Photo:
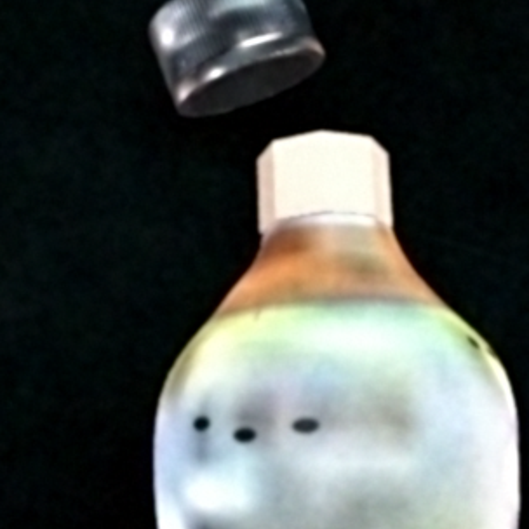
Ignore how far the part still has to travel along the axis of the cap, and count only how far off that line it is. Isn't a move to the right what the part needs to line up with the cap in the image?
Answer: No
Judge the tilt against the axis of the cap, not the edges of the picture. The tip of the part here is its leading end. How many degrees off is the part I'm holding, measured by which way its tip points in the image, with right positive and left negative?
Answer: 17°
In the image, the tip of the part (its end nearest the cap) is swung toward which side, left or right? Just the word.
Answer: right
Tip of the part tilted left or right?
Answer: Right
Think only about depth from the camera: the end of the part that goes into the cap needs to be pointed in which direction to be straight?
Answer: Toward the camera
